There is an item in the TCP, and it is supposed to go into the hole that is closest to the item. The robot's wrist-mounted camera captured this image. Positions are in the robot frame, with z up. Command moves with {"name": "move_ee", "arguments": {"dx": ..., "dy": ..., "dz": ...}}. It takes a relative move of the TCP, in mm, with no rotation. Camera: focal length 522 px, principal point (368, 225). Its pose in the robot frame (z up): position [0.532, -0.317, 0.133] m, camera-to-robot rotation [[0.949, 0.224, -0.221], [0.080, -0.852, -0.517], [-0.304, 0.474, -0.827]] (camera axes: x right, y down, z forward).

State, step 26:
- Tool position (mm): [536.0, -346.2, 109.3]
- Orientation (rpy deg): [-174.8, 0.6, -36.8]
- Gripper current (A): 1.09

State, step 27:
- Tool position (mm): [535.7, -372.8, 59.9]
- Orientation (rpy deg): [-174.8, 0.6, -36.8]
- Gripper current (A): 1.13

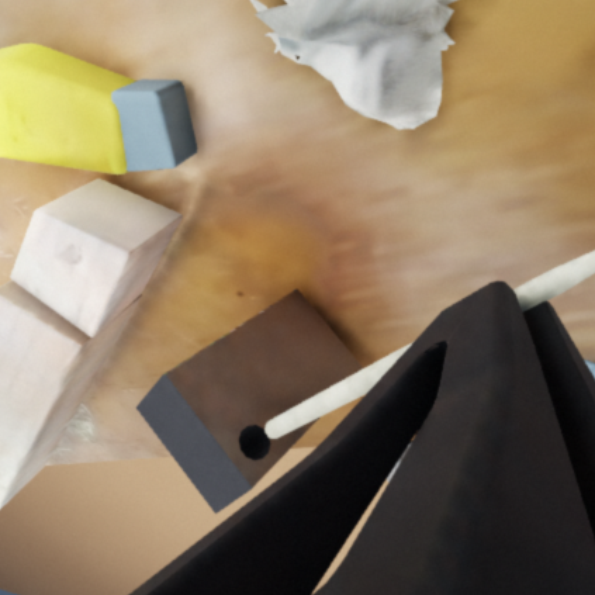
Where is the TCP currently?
[535.7, -372.8, 59.9]
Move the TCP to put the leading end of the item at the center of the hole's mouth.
{"name": "move_ee", "arguments": {"dx": -5.5, "dy": -7.8, "dz": 0.1}}
